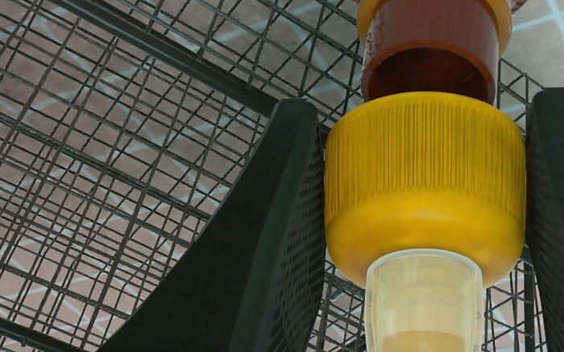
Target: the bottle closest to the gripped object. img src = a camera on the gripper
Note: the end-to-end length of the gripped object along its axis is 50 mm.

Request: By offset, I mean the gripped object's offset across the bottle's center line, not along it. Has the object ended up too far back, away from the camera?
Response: No

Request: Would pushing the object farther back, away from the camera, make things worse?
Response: No

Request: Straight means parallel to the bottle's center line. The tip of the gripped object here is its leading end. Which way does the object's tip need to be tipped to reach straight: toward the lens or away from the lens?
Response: Away from the lens, by 9°.

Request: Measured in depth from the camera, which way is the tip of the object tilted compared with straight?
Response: Toward the camera

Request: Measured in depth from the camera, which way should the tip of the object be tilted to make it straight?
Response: Away from the camera

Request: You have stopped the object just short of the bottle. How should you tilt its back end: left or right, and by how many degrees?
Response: Left, 4°

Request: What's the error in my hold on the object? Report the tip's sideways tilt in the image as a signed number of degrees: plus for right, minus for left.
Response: -4°

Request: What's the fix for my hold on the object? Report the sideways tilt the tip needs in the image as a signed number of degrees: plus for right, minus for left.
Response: 4°
